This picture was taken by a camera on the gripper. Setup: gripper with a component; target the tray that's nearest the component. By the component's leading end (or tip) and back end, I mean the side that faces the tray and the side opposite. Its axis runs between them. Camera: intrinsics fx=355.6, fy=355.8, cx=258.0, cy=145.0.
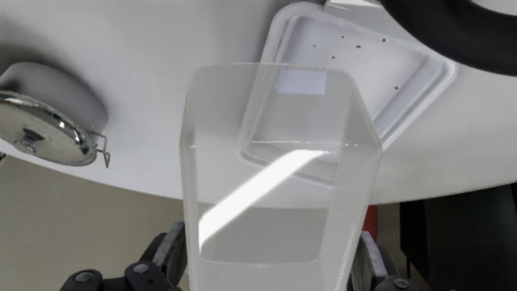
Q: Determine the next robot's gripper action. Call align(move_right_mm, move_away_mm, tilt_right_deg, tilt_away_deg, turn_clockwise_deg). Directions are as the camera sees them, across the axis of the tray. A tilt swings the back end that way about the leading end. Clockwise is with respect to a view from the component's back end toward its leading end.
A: align(27.6, -3.9, -12, 25, 12)
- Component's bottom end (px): (265, 181)
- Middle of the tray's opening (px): (320, 123)
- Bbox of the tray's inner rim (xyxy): [237, 7, 459, 190]
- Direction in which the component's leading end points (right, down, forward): [-0.03, -0.52, 0.86]
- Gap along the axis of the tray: 4.86 cm
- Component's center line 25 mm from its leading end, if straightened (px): (257, 219)
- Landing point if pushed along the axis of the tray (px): (279, 120)
